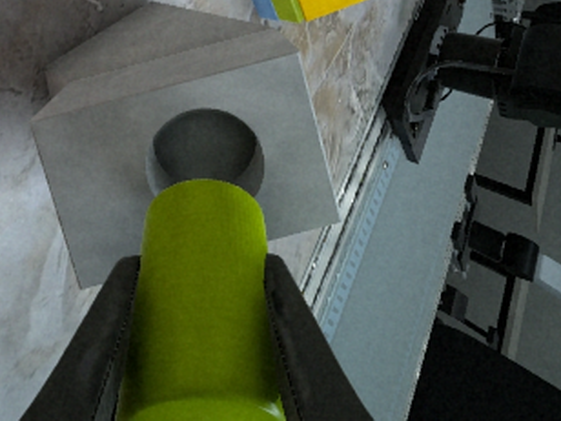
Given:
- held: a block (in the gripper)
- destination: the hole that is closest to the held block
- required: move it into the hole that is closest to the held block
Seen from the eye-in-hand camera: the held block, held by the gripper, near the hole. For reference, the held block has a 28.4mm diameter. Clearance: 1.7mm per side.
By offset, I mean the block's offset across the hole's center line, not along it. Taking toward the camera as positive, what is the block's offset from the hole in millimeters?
-7 mm
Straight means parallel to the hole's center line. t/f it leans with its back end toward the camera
false
